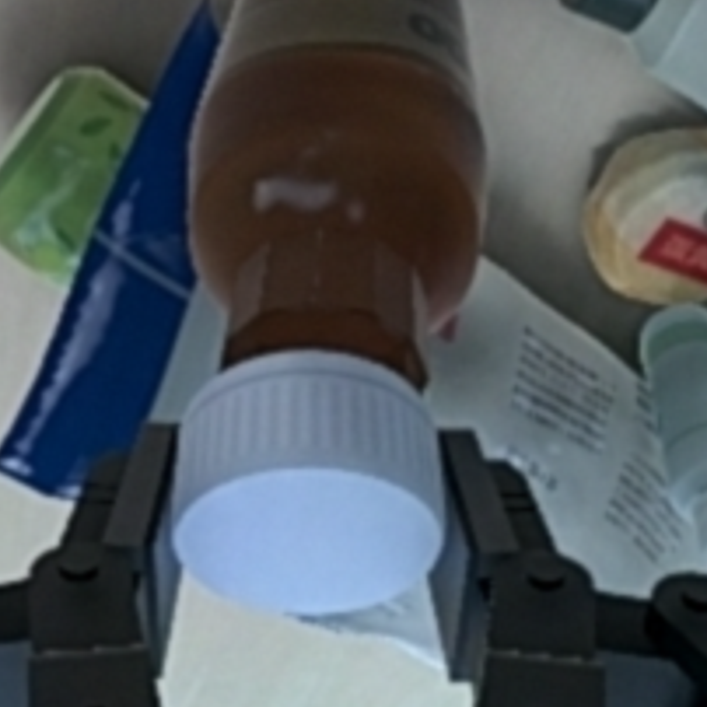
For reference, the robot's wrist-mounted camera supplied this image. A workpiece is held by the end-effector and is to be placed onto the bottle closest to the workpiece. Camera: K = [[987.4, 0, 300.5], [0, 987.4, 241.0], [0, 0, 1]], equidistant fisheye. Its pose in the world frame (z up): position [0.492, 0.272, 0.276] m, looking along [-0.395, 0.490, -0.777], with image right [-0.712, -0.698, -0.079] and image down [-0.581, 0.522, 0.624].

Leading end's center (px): (307, 435)
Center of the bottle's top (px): (322, 379)
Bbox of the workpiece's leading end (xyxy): [181, 346, 434, 509]
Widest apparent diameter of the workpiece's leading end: 253 px
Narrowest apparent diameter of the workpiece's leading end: 163 px
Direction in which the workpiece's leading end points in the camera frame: [0.00, -0.62, 0.78]
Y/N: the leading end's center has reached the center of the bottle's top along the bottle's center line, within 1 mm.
No
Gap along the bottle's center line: 9 mm
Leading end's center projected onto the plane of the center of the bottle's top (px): (312, 392)
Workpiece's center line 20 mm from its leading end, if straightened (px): (297, 544)
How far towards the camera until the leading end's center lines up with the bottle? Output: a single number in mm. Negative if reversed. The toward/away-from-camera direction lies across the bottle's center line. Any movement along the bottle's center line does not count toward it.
3
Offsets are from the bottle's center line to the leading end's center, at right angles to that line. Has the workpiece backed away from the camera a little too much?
Yes
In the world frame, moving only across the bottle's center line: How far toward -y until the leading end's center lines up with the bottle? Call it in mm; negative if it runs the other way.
3
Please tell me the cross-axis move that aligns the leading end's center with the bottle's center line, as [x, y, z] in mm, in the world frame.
[1.1, -3.4, 0.0]
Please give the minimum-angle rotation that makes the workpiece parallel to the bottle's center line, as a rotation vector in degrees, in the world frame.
[-3, 3, 0]
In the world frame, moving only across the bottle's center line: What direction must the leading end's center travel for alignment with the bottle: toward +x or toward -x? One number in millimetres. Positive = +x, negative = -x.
1
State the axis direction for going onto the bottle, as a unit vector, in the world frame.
[0.00, 0.00, -1.00]
